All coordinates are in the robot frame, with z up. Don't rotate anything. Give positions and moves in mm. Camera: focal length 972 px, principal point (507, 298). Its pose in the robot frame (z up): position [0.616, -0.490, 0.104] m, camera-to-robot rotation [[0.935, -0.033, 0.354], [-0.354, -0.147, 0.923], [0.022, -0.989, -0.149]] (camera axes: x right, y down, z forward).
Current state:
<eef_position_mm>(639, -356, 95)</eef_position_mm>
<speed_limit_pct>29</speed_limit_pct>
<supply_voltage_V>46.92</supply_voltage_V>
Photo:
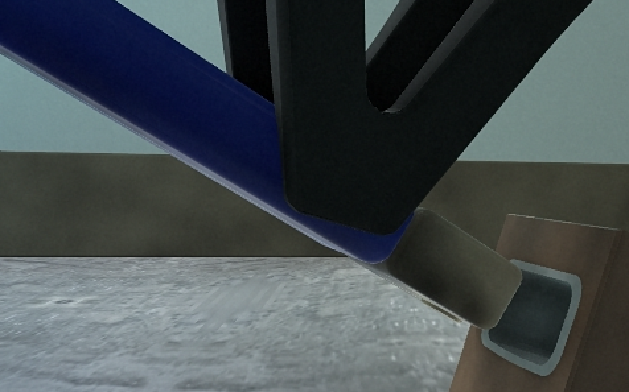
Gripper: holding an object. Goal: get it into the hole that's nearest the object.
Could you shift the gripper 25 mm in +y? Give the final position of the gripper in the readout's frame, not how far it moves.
(639, -331, 95)
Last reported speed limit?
29%
